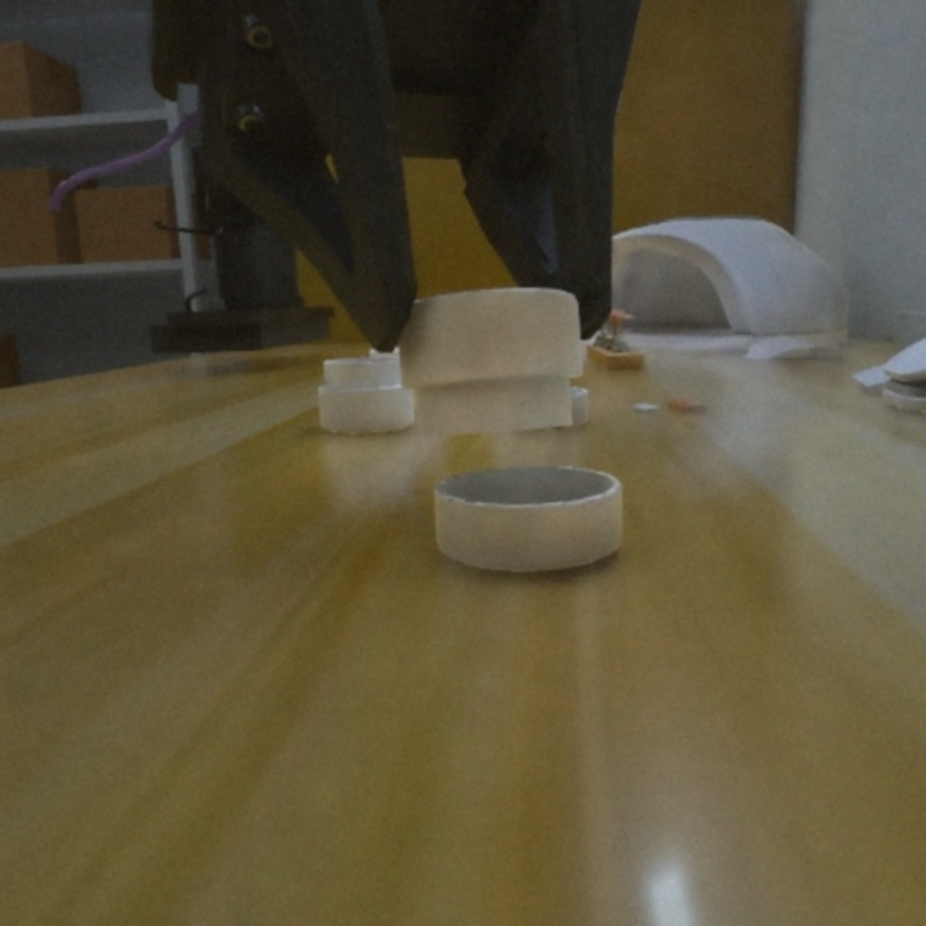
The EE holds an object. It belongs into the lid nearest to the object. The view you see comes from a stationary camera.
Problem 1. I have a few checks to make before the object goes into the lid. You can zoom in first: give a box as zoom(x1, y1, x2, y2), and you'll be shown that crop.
zoom(280, 160, 620, 500)
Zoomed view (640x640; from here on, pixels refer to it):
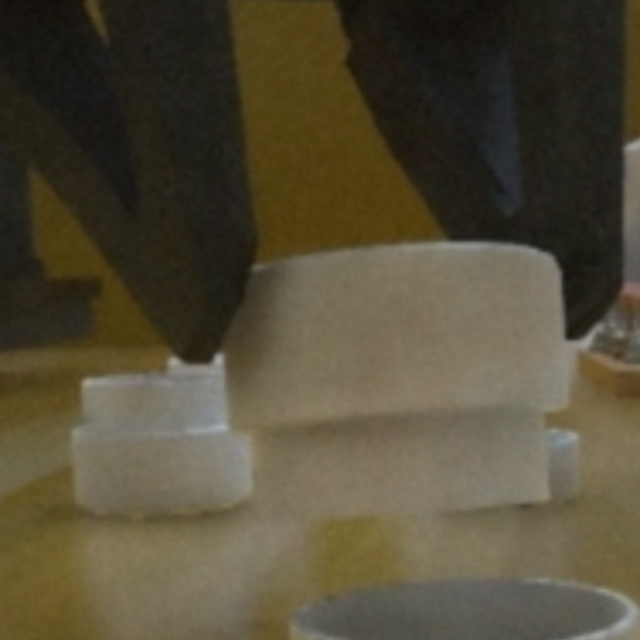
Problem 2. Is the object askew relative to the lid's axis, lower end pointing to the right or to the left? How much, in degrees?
2 degrees right
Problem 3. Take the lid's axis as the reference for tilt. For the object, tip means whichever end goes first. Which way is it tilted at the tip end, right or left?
right
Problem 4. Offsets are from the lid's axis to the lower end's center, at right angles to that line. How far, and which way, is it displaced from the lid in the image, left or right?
5.5 mm left
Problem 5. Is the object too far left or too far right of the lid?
left
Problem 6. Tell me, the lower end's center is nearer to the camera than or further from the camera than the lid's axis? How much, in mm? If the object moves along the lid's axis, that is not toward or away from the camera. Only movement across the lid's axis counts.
8.4 mm further
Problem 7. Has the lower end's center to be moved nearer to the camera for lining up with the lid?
yes
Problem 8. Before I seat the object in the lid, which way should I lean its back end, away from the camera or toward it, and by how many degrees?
Toward the camera, by 8 degrees.
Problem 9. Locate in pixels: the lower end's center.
(405, 510)
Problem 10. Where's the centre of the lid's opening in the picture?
(464, 611)
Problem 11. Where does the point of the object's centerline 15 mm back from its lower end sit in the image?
(394, 360)
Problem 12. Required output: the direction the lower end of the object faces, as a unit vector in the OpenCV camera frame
[0.07, 1.00, 0.06]
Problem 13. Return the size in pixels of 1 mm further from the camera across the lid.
2.2
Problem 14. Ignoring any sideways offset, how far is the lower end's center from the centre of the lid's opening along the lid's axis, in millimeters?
8.7 mm
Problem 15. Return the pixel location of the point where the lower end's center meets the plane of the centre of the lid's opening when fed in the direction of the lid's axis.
(407, 595)
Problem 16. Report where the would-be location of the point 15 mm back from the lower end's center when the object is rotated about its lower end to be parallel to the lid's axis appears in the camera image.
(399, 360)
